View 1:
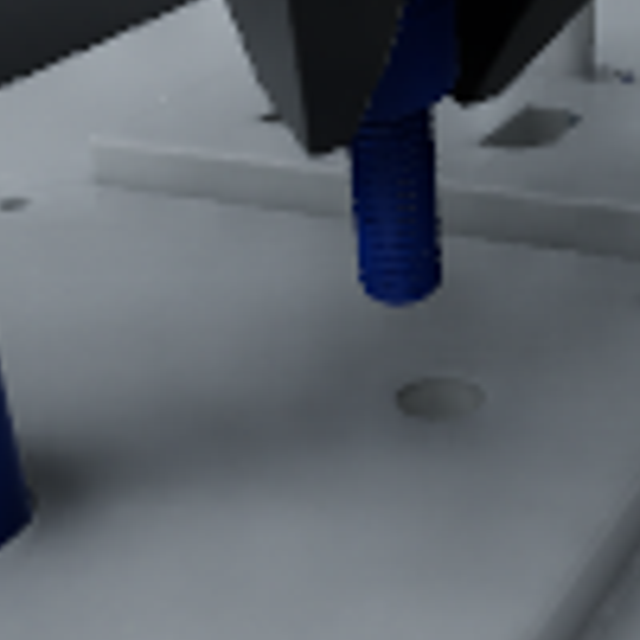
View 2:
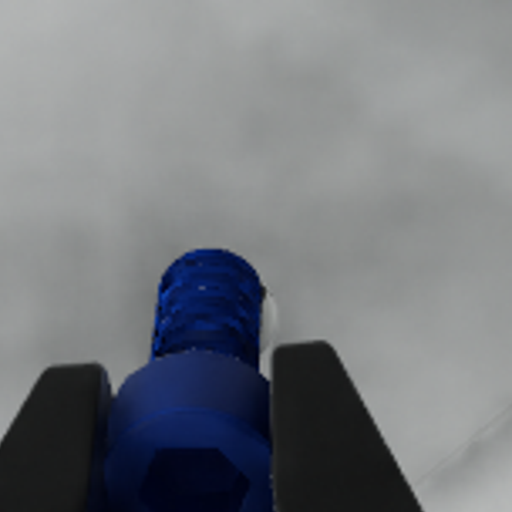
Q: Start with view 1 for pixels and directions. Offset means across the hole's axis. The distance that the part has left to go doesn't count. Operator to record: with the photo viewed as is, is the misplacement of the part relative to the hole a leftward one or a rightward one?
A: Leftward
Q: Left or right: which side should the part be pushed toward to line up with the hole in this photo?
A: right
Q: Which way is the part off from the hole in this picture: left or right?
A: left
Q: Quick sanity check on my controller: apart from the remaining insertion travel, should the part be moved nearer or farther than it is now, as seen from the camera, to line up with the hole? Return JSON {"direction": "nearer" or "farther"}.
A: {"direction": "nearer"}
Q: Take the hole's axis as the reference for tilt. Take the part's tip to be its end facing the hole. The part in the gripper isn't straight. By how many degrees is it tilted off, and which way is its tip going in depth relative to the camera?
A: 10°, tip away from the camera
